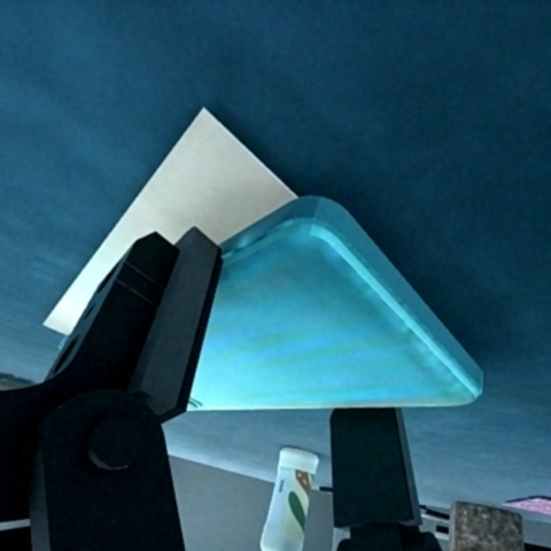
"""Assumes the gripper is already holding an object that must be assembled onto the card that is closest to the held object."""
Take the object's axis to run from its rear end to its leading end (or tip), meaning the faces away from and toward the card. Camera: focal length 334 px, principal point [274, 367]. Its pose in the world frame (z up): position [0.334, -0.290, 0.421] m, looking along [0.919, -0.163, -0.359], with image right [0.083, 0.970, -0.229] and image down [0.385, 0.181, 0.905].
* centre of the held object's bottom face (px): [208, 352]
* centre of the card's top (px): [209, 341]
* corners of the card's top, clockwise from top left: [181, 66], [475, 368], [215, 399], [41, 325]
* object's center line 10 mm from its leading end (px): [198, 377]
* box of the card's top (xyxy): [41, 66, 475, 399]
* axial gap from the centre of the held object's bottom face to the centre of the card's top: 4 mm
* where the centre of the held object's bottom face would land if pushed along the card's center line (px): [211, 342]
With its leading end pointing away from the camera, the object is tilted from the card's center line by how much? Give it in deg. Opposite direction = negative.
0.5
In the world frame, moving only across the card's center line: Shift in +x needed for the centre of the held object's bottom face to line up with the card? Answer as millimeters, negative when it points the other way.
0
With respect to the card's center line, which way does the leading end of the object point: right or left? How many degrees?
right, 3.6°
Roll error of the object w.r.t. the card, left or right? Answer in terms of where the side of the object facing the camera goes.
right
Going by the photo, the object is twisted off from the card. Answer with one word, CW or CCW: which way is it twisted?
CW
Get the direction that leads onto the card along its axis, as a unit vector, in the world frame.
[0.00, 0.00, -1.00]
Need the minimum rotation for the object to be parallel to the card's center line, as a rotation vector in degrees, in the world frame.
[-3, 2, 0]
